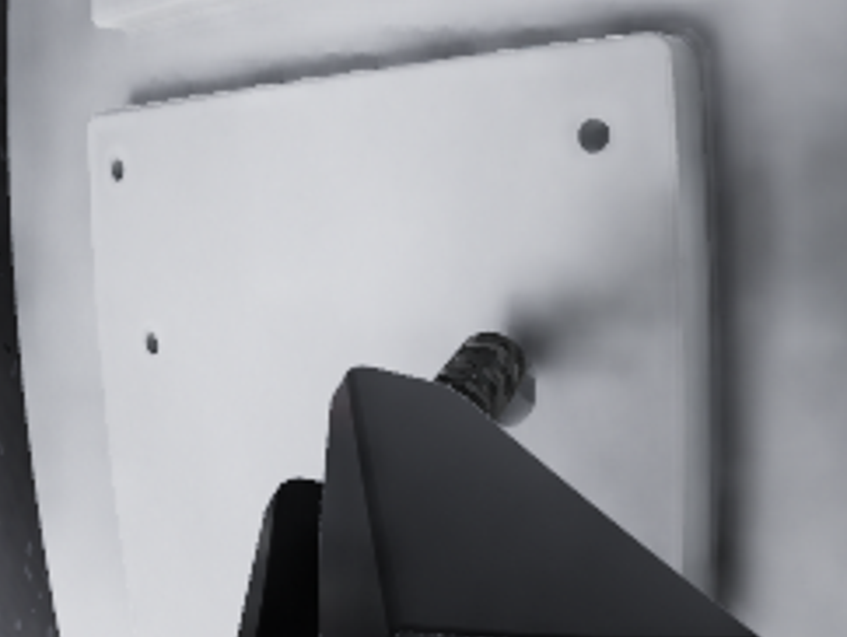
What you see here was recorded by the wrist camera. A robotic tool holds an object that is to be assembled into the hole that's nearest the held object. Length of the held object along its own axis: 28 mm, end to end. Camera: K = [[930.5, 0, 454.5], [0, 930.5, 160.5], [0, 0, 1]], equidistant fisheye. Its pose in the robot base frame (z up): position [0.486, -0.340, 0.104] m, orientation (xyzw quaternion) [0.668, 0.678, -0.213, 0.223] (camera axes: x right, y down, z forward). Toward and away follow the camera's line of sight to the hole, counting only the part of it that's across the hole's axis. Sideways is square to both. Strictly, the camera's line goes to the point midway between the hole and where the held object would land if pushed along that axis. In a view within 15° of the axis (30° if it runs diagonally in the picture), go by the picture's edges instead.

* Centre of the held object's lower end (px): (492, 362)
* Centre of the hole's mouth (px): (502, 388)
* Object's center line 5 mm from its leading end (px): (478, 382)
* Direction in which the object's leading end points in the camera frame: [0.34, -0.24, 0.91]
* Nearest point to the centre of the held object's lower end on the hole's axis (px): (487, 394)
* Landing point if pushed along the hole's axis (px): (507, 357)
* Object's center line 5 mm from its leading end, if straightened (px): (467, 371)
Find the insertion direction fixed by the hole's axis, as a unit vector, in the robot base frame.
[0.00, 0.00, -1.00]
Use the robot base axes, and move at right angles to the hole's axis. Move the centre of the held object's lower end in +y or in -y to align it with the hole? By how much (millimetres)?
-y, 0.6 mm
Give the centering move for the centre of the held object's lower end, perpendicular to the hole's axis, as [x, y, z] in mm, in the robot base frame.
[3.9, -0.6, 0.0]
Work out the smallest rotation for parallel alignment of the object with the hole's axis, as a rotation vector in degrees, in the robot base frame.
[15, -13, 0]
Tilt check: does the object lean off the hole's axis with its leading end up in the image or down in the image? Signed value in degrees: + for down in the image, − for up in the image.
-18.1
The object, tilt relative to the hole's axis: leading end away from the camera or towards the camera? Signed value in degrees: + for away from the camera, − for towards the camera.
+8.5
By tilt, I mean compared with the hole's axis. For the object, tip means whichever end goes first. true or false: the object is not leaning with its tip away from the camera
false
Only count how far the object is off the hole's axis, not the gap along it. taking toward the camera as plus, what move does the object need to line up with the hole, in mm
-2.2 mm
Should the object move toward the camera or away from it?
away
